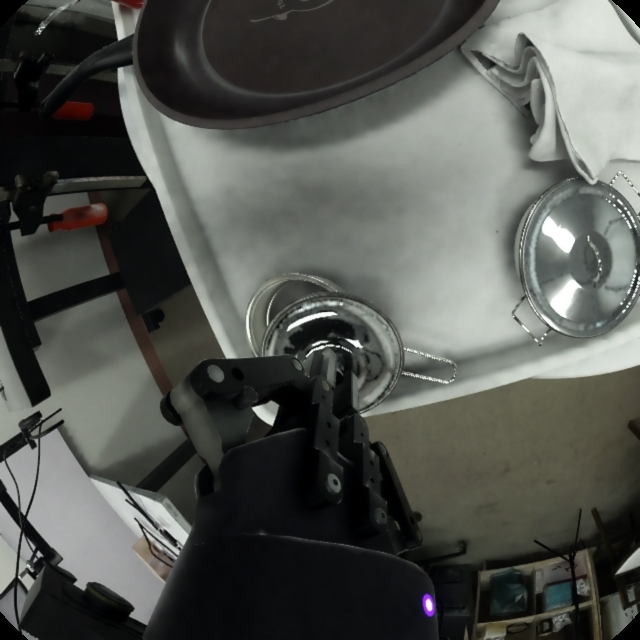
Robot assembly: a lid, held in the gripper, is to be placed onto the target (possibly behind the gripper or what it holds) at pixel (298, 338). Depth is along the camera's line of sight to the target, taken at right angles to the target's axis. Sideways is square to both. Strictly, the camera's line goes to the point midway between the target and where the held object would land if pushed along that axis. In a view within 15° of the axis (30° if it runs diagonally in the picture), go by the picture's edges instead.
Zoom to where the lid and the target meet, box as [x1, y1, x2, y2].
[220, 120, 550, 450]
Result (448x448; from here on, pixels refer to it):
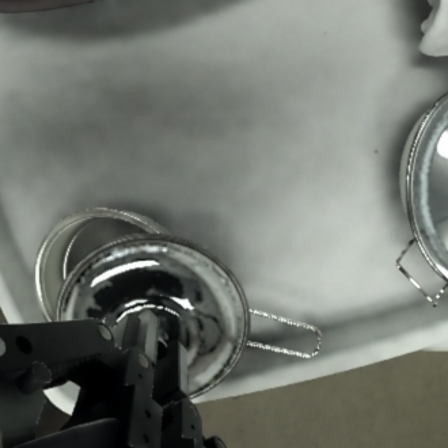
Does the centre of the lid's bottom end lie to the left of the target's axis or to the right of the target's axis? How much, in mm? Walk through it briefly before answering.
Leading end at [151, 327], target at [107, 296]
Gap along the axis ≈ 23.2 mm
Pushed straight on, it lands at [165, 308]
Its miss has a component of 51.7 px right
Scale that way ≈ 1.85 px/mm
Offset = 51.7 / 1.85 = 27.9 mm
So: 27.9 mm right
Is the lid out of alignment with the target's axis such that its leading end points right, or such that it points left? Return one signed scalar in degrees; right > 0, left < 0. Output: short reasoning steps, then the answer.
Leading end at [151, 327]
10 mm back along its center line: [150, 338]
If it were straight, that would be at [144, 337]
The difference has a component of 5.0 px right
At about 2.17 px/mm, that's 5.0 / 2.17 = 2.3 mm
Its tail end leans asin(2.3 / 10) = 13° that way, so its leading end points left
So: -13
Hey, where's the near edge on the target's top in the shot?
[160, 232]
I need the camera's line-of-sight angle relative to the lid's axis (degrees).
30
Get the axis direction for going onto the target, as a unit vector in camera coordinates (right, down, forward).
[0.35, -0.33, 0.88]
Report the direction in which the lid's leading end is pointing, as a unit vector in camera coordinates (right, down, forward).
[0.08, -0.37, 0.92]
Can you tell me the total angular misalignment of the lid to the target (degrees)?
16
